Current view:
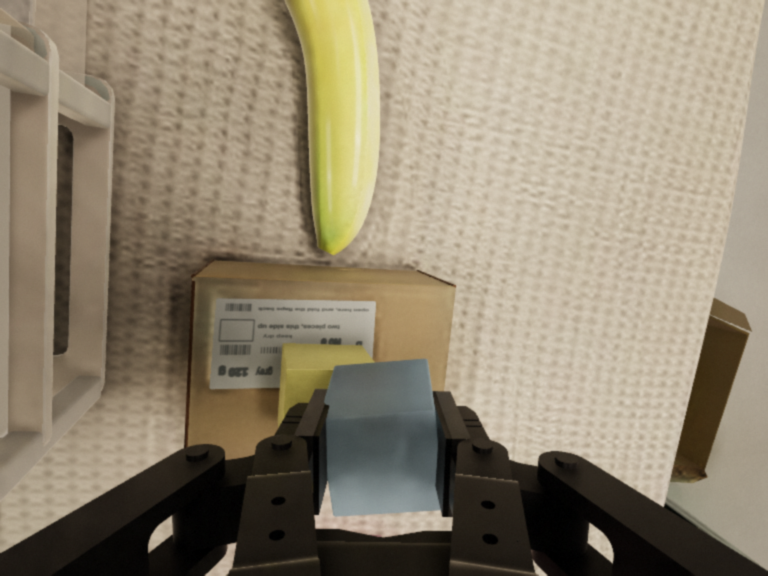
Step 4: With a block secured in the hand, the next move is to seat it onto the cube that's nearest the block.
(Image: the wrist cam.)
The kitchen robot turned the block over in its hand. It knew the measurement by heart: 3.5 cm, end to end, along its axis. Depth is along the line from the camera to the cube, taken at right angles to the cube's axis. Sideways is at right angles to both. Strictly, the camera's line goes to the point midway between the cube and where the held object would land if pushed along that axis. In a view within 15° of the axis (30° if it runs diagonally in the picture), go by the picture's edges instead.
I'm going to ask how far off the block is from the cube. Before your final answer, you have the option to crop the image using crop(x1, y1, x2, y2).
crop(200, 226, 550, 576)
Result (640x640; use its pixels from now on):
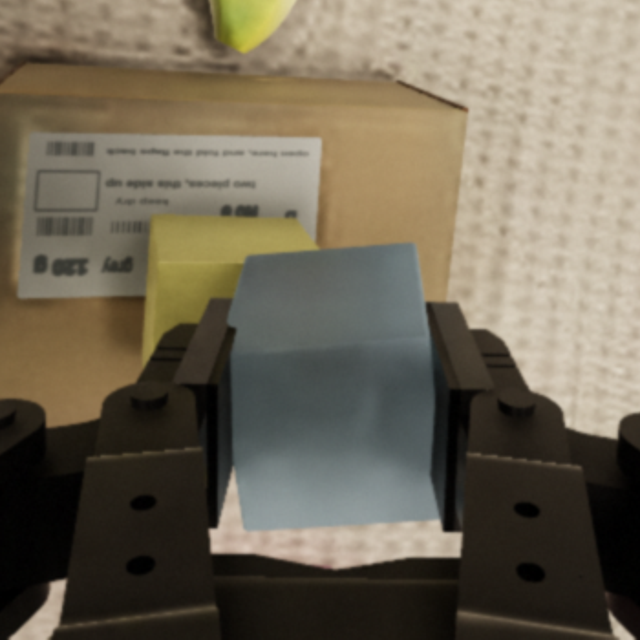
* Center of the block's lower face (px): (338, 324)
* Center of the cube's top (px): (239, 344)
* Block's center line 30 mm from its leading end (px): (334, 419)
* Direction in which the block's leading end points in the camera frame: [0.03, -0.28, 0.96]
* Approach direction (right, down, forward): [-0.23, -0.15, 0.96]
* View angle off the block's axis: 30 degrees
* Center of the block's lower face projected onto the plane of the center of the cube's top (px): (331, 312)
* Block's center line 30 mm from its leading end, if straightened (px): (380, 396)

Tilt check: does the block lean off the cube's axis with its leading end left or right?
Right

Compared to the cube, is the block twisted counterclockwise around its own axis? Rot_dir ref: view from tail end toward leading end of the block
Yes

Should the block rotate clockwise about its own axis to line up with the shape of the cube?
Yes

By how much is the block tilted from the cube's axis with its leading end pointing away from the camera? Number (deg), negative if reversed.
-1

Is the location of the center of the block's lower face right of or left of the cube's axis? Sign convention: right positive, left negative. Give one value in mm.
+19.7

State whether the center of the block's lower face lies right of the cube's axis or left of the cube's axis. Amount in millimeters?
Right, 19.7 mm

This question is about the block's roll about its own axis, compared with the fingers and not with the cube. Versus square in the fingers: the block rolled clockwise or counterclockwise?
Counterclockwise

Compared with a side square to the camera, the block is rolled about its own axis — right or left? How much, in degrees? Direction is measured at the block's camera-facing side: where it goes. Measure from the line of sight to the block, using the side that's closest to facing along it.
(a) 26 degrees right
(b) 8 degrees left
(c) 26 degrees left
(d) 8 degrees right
b
